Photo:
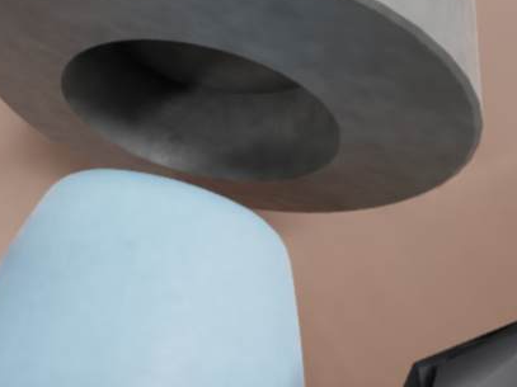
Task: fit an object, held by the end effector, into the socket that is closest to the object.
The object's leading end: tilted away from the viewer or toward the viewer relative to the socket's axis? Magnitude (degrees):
1° away
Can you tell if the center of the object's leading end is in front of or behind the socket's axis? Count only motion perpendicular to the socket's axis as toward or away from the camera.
Behind
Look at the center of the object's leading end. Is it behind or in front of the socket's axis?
Behind
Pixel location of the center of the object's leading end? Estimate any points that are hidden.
(168, 210)
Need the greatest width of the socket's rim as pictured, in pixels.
287
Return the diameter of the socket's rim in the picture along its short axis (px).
126
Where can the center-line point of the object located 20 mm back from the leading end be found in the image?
(145, 300)
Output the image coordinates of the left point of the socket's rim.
(61, 90)
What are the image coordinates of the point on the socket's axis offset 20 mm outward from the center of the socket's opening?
(171, 202)
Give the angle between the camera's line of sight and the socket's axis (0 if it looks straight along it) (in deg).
64
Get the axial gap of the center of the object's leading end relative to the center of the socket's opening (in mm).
21
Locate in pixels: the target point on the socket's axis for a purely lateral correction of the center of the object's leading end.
(170, 205)
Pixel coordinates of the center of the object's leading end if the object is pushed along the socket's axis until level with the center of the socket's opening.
(188, 131)
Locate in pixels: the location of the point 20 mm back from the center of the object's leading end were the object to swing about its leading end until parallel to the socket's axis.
(145, 300)
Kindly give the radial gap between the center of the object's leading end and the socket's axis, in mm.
4
